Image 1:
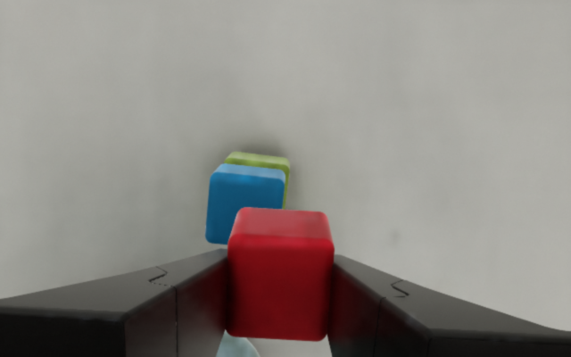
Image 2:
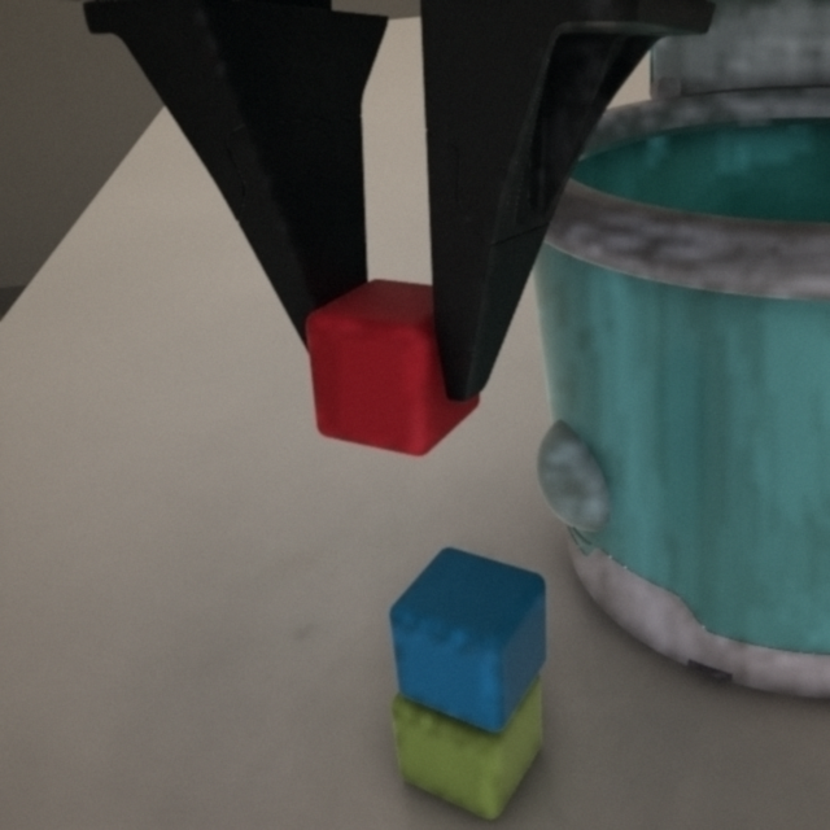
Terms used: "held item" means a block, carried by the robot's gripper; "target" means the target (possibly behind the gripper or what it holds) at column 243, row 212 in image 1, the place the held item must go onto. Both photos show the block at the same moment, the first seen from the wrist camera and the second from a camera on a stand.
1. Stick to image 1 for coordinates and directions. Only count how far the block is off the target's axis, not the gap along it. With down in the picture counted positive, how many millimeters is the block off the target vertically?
2.6 mm
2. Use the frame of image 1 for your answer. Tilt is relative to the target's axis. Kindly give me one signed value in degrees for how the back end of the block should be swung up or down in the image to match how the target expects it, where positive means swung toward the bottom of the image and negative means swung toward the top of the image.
-4°
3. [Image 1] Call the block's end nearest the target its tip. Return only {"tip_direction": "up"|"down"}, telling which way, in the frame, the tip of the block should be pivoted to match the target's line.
{"tip_direction": "down"}
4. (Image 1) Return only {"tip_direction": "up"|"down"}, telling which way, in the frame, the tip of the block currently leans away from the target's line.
{"tip_direction": "up"}
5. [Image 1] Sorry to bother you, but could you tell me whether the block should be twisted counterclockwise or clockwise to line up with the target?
Clockwise
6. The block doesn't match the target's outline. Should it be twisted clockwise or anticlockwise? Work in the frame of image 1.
clockwise
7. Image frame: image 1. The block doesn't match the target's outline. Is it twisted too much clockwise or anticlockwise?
anticlockwise
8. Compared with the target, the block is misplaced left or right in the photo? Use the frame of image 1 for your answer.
Right
